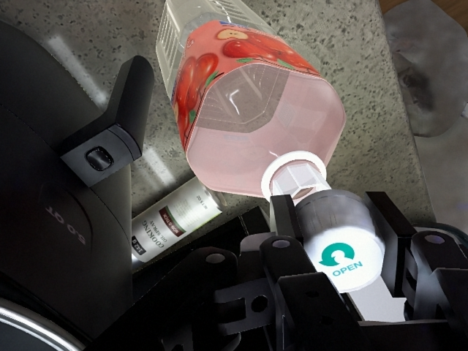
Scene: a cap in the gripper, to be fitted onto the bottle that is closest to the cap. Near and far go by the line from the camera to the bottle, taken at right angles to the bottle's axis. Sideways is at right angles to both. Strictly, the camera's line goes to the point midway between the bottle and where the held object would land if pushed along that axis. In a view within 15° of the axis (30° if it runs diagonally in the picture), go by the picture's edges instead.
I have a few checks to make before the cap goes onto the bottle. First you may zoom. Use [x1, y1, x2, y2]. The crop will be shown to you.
[180, 100, 400, 320]
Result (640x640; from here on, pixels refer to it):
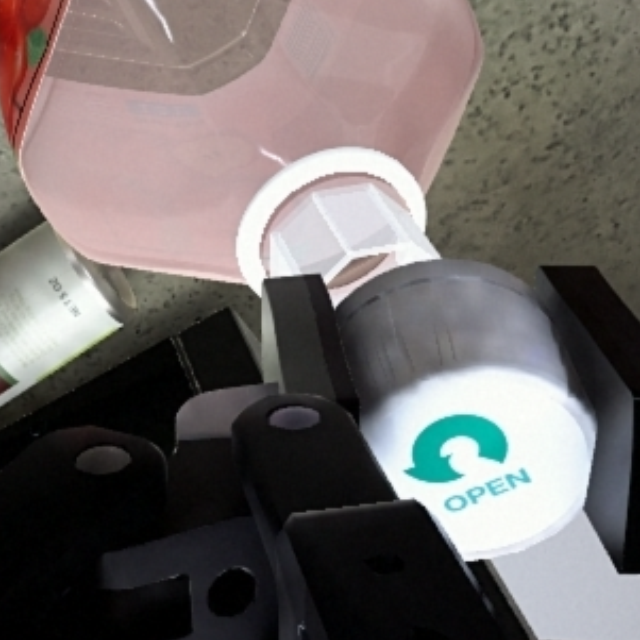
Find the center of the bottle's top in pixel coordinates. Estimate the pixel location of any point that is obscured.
(376, 309)
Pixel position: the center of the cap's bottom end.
(434, 360)
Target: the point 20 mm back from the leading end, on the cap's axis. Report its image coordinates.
(465, 466)
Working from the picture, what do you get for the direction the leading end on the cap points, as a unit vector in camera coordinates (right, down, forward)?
[0.01, -0.51, 0.86]
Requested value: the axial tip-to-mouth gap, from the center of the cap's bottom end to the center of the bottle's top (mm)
30 mm
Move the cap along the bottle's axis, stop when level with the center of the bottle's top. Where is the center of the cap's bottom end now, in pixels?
(352, 235)
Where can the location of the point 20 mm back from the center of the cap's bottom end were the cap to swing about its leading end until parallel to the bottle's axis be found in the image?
(505, 469)
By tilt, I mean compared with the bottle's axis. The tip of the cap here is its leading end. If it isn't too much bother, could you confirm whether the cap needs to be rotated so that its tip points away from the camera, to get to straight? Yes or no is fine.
No
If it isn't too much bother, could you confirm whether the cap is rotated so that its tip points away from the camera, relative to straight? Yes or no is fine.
Yes
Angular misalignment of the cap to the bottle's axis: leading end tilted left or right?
right
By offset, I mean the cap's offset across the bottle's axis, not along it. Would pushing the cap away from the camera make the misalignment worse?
No
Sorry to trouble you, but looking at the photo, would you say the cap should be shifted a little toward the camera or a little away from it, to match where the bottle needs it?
away
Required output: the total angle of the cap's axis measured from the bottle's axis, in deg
14 degrees
